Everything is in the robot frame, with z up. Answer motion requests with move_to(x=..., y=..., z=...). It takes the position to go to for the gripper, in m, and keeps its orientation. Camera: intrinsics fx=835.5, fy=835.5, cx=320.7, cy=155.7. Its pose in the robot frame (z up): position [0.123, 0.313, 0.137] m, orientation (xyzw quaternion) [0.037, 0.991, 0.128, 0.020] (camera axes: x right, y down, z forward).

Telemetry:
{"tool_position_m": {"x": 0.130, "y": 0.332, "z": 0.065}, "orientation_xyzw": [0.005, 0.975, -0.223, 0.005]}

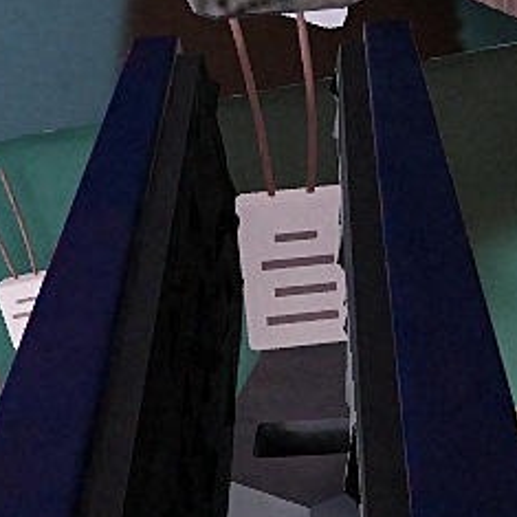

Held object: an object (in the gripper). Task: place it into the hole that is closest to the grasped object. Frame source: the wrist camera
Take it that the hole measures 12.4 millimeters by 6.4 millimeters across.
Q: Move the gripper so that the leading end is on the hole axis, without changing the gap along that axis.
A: move_to(x=0.130, y=0.332, z=0.063)
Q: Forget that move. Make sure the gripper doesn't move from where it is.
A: move_to(x=0.130, y=0.332, z=0.065)
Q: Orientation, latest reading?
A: [0.005, 0.975, -0.223, 0.005]
